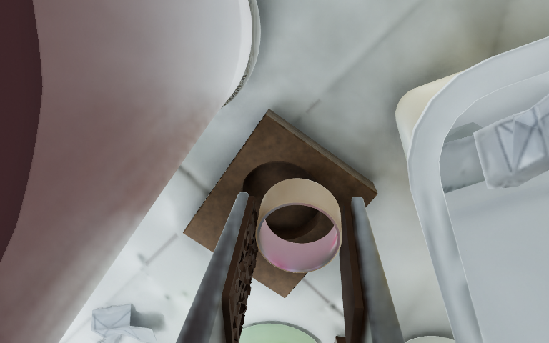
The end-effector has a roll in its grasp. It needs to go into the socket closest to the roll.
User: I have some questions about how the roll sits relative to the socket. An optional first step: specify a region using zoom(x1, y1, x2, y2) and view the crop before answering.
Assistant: zoom(250, 140, 440, 330)
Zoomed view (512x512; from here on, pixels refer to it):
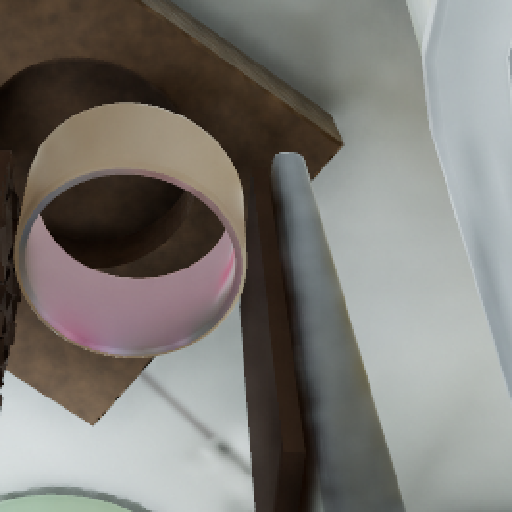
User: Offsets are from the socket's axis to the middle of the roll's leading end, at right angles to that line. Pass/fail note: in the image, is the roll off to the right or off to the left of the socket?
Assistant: Off to the right
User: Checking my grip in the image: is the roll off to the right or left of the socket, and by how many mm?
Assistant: Right, 8.3 mm
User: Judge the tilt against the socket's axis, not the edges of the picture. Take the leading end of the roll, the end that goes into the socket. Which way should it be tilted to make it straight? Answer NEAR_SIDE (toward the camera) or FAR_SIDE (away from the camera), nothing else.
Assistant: FAR_SIDE
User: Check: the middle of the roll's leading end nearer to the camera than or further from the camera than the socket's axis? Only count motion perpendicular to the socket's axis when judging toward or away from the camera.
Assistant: Nearer
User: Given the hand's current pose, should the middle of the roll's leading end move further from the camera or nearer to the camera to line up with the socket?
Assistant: Further
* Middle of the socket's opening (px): (83, 166)
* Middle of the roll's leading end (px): (134, 197)
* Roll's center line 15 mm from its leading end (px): (131, 258)
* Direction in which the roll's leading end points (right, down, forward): [0.09, -0.44, 0.89]
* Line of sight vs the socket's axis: 24°
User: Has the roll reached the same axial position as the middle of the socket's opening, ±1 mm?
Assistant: No
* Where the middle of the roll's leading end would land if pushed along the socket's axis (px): (136, 159)
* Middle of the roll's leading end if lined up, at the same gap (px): (77, 205)
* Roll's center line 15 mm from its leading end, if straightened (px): (132, 247)
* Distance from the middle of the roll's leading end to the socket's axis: 8.6 mm
